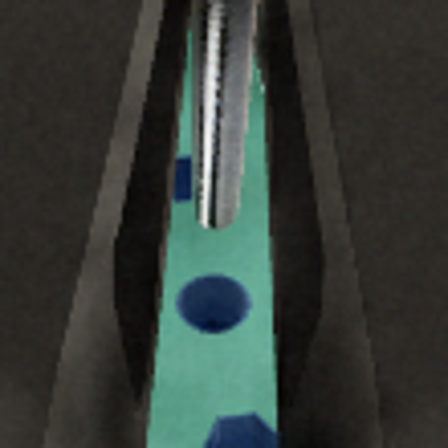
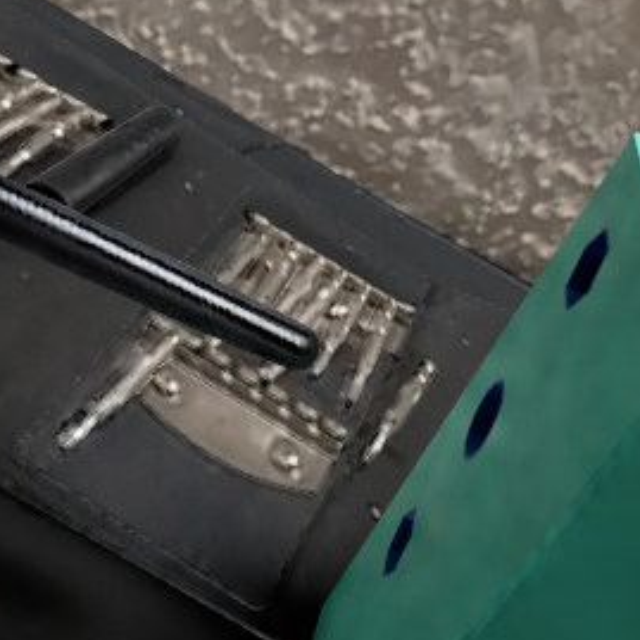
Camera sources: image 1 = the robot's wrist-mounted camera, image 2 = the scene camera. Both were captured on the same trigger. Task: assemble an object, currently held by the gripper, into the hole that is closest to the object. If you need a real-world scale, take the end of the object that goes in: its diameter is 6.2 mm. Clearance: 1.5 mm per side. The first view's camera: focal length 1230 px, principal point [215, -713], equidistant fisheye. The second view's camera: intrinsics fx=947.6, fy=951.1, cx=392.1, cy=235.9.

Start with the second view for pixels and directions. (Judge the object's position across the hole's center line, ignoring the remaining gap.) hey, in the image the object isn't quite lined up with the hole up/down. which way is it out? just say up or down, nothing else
down
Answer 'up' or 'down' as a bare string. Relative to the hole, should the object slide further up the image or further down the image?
up
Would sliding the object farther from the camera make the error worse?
Yes
